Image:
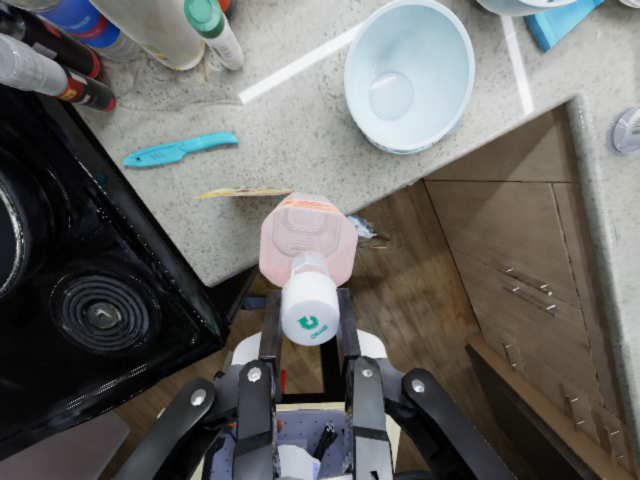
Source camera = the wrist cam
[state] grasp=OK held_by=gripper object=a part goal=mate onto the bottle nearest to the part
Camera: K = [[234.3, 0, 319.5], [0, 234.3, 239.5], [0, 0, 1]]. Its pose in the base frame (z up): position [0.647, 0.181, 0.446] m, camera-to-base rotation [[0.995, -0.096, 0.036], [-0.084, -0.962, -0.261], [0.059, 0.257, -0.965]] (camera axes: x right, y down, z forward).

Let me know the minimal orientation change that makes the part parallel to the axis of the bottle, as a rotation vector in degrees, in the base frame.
[-7, 0, 0]

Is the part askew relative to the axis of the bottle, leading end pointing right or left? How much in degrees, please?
0 degrees

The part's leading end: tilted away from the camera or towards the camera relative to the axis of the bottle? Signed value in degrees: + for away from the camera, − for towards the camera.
-8

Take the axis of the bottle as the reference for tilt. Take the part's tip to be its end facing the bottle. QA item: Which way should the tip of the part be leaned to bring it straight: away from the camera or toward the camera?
The tip should be leaned 8° away from the camera.
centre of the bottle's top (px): [309, 280]
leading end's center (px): [309, 295]
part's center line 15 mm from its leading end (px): [310, 312]
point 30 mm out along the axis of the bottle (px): [310, 304]
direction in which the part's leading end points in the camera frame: [-0.06, -0.38, 0.92]
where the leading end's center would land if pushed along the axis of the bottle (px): [309, 280]
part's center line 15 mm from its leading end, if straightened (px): [310, 309]
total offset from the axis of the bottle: 0.3 mm
